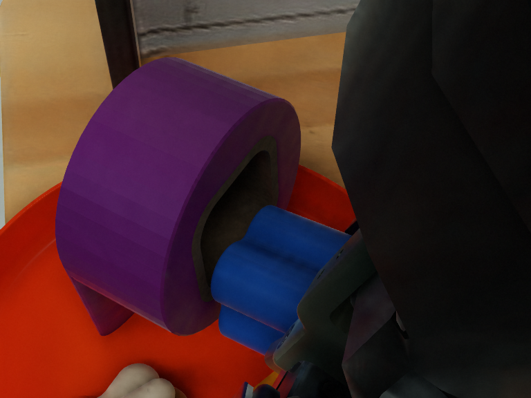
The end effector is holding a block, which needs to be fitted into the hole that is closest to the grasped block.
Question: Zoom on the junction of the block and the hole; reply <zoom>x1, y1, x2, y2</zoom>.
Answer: <zoom>40, 68, 370, 398</zoom>
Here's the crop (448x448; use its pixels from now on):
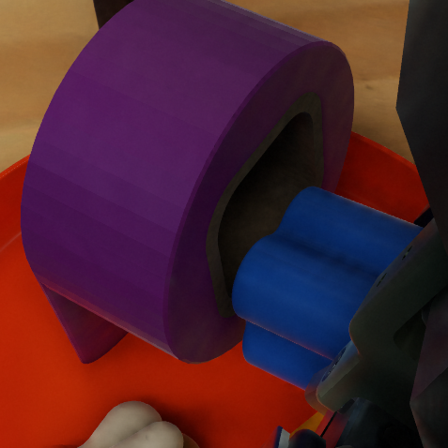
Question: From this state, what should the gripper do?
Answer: Swing the block's back end 3° down in the image and 6° farther from the camera, pivoting on its leading end. Twist it 6° counterclockwise, as seen from its back end. Move the block 12.3 mm up in the image and 11.8 mm closer to the camera. Then slide it straight in.
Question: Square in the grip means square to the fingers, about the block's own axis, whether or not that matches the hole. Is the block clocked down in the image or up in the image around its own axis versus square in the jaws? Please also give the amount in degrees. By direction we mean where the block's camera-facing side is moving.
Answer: 15° up
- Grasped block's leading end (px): [282, 274]
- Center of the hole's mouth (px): [270, 206]
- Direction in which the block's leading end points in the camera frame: [-0.84, -0.32, 0.44]
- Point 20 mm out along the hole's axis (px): [350, 244]
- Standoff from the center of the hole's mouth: 5.1 mm
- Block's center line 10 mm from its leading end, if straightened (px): [320, 293]
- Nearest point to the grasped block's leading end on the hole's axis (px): [290, 216]
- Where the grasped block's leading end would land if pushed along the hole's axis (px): [263, 265]
